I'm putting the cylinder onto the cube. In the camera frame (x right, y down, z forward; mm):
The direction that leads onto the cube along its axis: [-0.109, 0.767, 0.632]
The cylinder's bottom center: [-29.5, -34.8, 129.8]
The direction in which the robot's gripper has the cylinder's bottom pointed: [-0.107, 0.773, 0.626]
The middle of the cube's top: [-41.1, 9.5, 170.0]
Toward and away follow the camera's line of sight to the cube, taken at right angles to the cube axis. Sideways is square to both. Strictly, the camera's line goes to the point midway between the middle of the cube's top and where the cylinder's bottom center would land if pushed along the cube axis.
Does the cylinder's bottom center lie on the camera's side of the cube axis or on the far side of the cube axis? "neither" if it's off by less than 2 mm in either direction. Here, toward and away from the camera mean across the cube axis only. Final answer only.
camera's side
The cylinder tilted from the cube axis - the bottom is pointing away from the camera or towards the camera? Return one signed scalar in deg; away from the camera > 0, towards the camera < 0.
-1
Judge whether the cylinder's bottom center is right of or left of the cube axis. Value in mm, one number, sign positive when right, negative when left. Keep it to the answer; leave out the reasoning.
4
